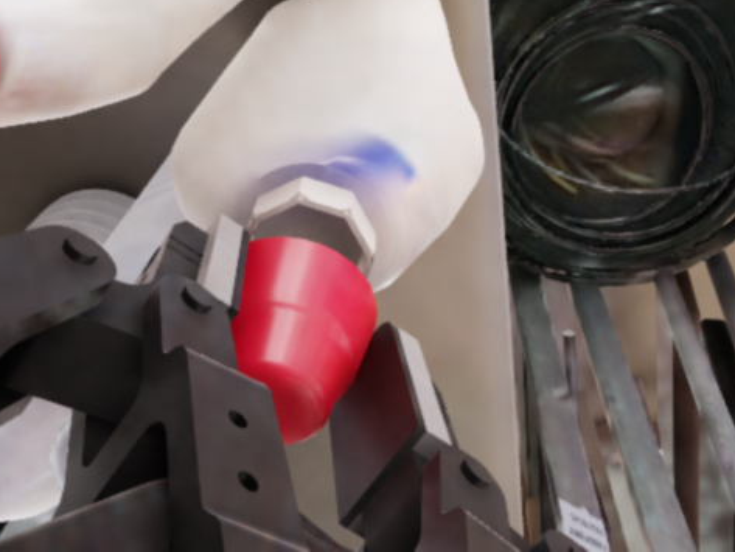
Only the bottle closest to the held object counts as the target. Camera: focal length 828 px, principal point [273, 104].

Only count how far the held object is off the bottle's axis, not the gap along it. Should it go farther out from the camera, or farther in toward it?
Farther in toward the camera, 7 mm.
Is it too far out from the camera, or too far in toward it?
Too far out from the camera, 7 mm.
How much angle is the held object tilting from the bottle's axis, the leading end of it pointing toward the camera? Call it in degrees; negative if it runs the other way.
11.2
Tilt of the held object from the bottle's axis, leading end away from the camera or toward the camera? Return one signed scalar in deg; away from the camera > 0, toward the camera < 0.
-11.2
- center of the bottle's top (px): [305, 262]
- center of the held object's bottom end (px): [291, 303]
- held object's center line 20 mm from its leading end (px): [276, 376]
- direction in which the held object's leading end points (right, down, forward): [0.16, -0.46, 0.87]
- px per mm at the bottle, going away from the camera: 4.3
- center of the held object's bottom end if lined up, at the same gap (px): [303, 272]
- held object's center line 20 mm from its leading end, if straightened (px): [279, 360]
